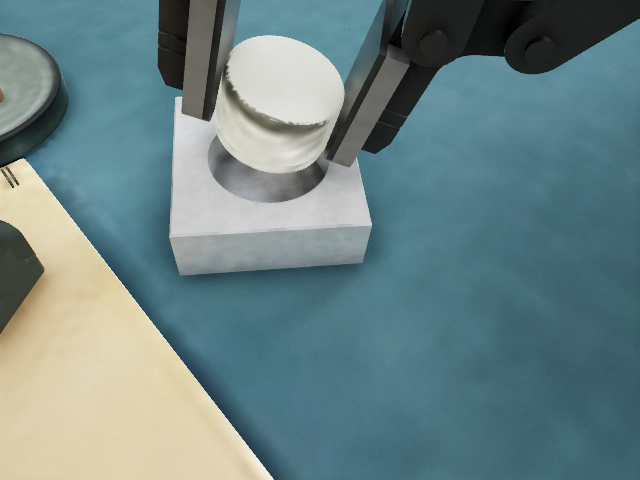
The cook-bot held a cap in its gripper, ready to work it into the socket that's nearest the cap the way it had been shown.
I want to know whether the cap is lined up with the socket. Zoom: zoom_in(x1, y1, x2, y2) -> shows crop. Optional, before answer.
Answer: zoom_in(140, 20, 340, 220)
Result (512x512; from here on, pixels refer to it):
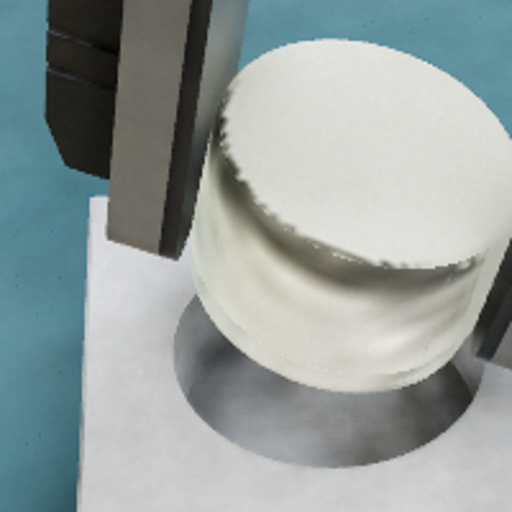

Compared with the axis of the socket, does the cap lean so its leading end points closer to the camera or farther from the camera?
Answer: farther

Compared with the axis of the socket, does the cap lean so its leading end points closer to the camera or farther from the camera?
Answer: farther

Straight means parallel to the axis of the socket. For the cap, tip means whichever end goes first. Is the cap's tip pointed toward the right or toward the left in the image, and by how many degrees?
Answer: Toward the left, 12°

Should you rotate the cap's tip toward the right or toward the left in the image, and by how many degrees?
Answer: Toward the right, 12°

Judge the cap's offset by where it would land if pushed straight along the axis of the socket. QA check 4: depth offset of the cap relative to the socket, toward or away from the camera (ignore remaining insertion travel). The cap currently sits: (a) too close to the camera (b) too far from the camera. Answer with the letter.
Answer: b

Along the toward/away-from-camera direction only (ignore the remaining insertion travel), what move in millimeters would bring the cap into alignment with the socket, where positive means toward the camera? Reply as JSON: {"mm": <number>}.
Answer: {"mm": 4.0}
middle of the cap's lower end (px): (334, 279)
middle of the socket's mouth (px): (330, 347)
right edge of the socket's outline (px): (485, 348)
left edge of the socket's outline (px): (172, 345)
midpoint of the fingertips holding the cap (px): (358, 203)
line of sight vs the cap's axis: 43°
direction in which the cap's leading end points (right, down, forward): [-0.28, 0.49, 0.83]
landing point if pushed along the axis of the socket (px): (334, 320)
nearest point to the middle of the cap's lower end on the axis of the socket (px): (330, 305)
